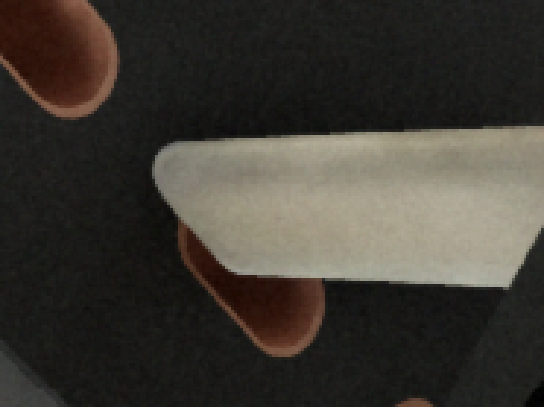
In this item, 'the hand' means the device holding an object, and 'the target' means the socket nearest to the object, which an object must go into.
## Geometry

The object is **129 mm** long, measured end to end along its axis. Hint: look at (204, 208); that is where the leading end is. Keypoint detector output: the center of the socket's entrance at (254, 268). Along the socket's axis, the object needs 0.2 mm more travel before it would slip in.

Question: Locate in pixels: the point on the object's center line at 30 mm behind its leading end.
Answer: (478, 212)
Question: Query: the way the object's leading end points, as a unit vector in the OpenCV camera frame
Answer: [-0.67, 0.05, 0.74]
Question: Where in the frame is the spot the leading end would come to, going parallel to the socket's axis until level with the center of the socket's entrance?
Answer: (202, 208)
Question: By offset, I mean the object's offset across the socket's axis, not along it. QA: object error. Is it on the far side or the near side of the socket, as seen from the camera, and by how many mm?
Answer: Near side, 5 mm
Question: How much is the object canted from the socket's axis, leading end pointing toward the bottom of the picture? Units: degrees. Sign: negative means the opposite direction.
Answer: -1
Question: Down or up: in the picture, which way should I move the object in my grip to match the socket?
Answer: down
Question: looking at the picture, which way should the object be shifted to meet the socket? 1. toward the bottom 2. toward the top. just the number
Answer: 1
